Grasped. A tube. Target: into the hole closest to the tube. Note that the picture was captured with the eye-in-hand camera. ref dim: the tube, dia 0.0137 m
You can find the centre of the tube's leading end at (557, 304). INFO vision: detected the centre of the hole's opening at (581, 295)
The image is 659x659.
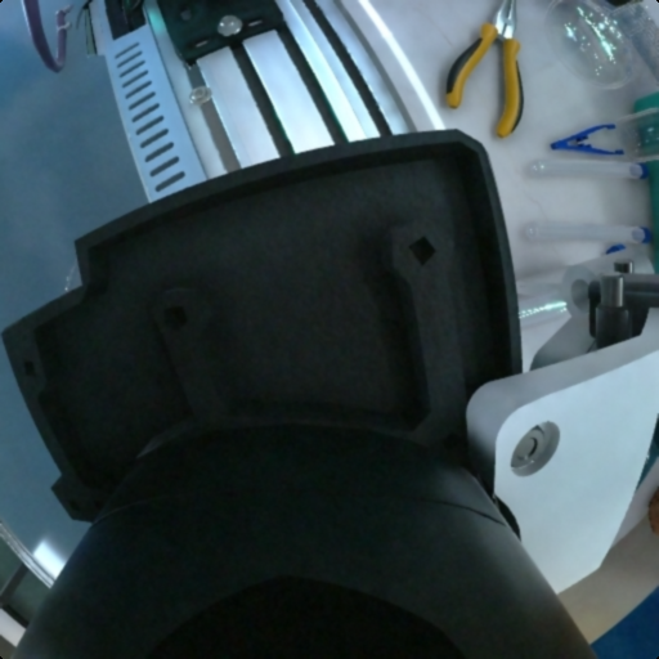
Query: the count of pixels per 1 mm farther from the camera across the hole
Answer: 1.4
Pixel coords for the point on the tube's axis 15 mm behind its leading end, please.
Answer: (532, 311)
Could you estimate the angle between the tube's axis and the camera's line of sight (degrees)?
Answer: 53 degrees
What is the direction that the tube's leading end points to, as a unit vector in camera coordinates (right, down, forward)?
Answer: [0.97, -0.23, -0.07]
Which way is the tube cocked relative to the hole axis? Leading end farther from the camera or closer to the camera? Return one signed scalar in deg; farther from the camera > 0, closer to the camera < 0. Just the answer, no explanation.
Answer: -5
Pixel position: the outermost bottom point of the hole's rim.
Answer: (586, 310)
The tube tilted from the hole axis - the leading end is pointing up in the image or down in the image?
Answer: down
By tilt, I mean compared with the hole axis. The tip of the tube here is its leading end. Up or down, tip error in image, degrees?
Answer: Down 3°
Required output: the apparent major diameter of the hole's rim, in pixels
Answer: 33 px
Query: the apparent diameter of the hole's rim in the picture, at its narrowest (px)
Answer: 21 px
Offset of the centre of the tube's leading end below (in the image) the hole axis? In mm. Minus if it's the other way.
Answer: -0.1
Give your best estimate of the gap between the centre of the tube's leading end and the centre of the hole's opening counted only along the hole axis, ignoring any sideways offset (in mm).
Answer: 19.8 mm
